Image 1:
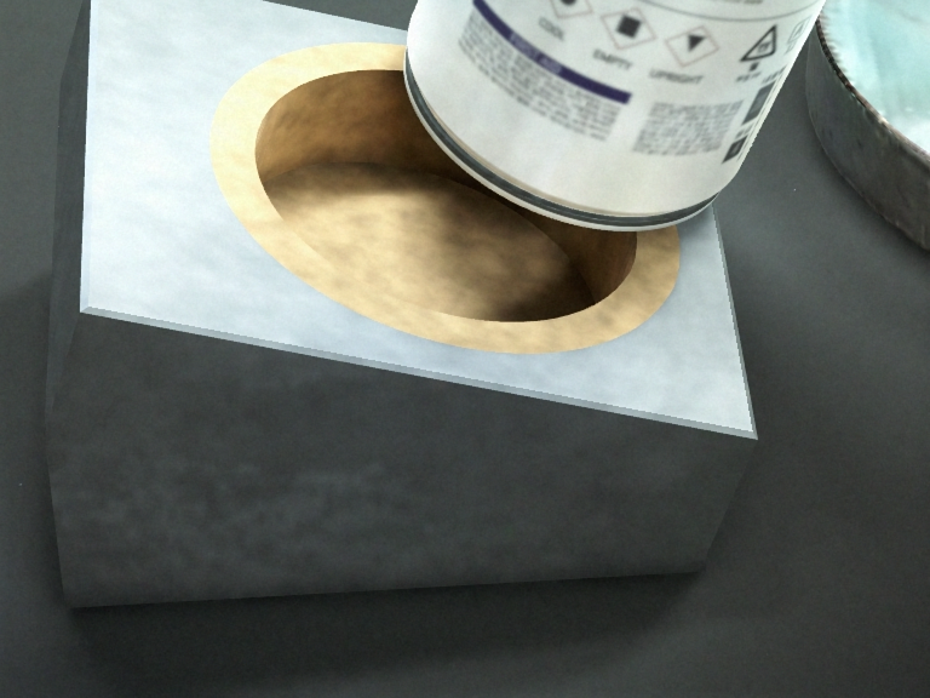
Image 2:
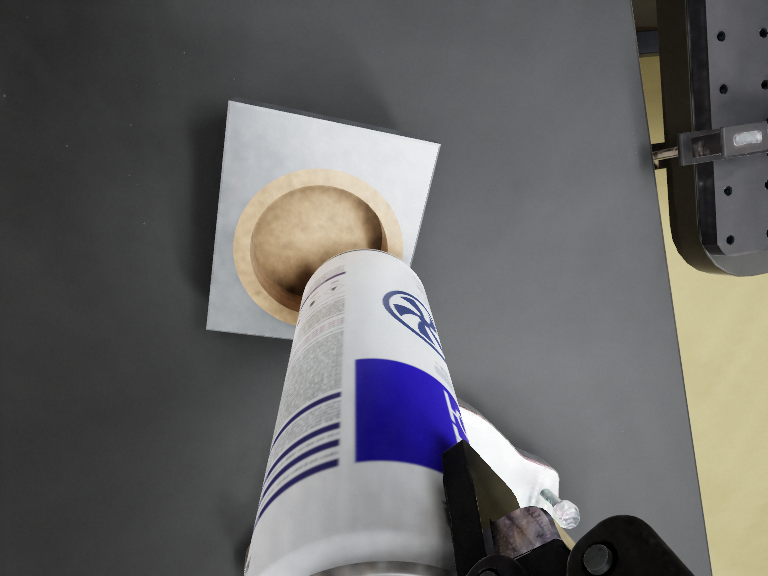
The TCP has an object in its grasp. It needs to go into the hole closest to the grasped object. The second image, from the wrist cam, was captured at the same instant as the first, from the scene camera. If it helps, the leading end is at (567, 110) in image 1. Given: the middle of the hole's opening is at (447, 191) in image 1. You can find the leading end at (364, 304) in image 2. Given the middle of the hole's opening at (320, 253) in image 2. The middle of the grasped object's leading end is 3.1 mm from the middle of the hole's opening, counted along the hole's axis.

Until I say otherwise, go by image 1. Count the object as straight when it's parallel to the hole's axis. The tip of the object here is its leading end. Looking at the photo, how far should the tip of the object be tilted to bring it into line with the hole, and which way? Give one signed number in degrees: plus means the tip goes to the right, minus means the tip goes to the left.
3°

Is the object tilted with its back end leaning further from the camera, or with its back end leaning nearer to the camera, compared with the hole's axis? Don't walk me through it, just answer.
Nearer

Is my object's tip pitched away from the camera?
Yes.

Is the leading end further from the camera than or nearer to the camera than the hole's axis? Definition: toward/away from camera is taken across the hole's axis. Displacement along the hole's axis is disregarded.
Further
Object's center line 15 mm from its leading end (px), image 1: (597, 44)
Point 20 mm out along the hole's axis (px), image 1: (483, 93)
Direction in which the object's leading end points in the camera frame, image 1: [-0.32, 0.68, 0.65]
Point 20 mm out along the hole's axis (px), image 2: (321, 268)
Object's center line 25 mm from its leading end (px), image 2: (365, 328)
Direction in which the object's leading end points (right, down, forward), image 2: [-0.05, -0.41, 0.91]
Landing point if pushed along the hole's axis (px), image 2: (363, 301)
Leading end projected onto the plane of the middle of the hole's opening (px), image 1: (561, 124)
